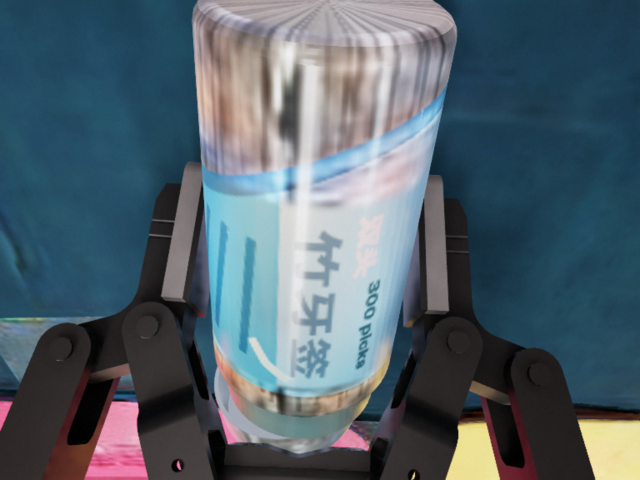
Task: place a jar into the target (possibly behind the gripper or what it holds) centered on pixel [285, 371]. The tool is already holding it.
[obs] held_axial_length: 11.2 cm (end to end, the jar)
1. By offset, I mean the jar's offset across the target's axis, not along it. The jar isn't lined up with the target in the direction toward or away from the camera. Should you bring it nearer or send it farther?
Farther
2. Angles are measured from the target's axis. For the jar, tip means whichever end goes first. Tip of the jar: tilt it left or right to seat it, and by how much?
Right by 10°
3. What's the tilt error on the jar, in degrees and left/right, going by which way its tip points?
10° left
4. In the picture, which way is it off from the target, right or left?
right
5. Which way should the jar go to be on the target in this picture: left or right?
left
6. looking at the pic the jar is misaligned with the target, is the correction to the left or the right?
to the left
